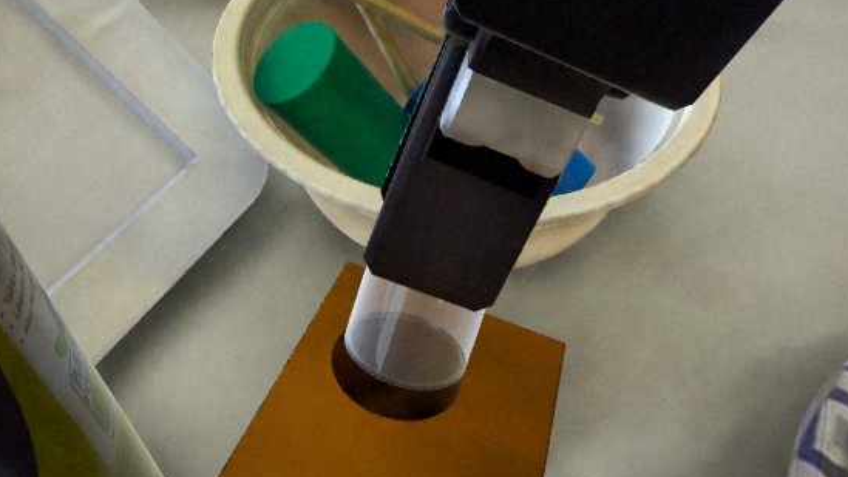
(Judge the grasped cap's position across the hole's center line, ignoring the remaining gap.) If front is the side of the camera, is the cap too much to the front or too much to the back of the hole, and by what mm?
Too much to the back, 2.4 mm.
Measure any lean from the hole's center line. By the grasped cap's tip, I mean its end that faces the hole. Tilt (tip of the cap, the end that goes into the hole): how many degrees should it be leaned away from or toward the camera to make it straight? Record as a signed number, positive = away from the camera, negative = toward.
11°
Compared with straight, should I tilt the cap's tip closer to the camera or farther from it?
Farther from the camera.
